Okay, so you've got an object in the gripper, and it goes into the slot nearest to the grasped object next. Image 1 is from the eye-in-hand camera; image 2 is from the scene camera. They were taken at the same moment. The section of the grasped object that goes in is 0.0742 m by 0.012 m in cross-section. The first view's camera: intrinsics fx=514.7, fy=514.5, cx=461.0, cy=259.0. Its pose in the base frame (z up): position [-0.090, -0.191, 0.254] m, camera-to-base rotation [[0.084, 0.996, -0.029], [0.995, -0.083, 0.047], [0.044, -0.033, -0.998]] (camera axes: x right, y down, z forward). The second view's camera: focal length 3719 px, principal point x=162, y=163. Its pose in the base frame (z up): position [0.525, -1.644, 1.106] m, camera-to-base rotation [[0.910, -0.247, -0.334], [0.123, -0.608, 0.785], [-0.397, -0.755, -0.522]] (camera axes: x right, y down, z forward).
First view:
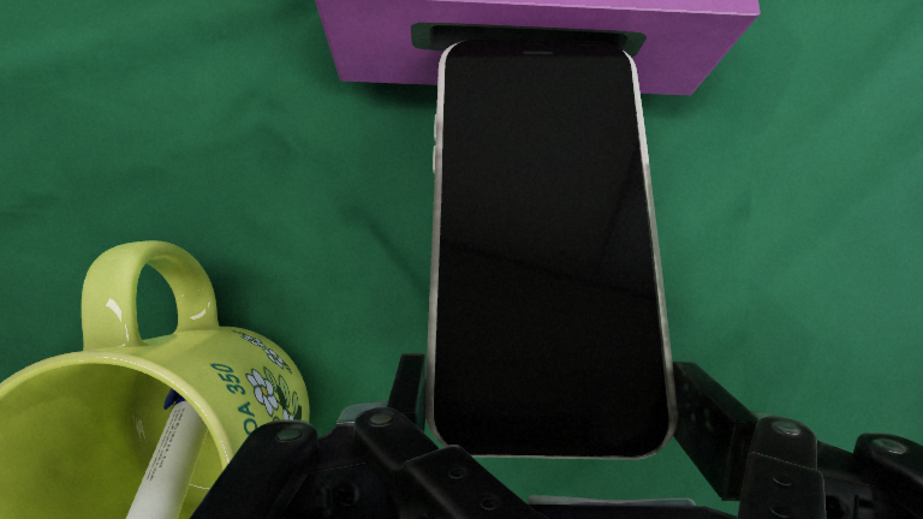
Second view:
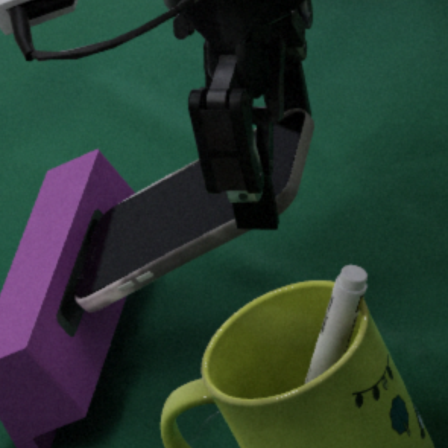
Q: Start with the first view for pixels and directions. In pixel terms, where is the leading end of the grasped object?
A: x=535, y=47

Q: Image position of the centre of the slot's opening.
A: x=527, y=41

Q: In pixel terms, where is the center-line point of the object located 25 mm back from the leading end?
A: x=537, y=101

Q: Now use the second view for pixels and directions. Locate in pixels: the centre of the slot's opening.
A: x=85, y=272

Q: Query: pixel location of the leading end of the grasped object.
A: x=90, y=266

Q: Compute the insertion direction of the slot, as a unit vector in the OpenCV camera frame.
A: [-0.78, 0.34, 0.52]

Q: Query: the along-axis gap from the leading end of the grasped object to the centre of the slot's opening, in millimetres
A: 3.0

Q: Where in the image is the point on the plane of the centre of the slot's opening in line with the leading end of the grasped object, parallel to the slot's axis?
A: x=85, y=268

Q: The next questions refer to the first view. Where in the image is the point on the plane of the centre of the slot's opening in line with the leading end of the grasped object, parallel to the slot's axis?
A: x=535, y=41

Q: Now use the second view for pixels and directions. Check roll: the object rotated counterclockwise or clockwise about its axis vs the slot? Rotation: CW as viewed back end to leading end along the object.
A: counterclockwise

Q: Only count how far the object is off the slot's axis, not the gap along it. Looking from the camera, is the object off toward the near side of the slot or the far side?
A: Far side

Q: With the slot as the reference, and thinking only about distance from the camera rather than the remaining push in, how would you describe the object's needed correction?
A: Closer to the camera

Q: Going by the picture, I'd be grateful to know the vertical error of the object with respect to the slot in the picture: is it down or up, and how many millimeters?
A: Up, 2.0 mm

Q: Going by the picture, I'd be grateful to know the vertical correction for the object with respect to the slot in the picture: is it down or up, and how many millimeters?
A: Down, 2.0 mm

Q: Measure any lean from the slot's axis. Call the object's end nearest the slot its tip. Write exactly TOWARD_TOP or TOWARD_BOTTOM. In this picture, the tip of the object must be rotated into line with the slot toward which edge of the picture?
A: TOWARD_TOP

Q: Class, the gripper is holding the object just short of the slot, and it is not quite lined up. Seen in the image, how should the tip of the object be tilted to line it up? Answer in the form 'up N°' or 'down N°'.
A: up 4°

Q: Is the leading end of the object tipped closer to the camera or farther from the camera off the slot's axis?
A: farther

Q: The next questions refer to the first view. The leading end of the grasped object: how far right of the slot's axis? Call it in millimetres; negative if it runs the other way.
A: 3.1
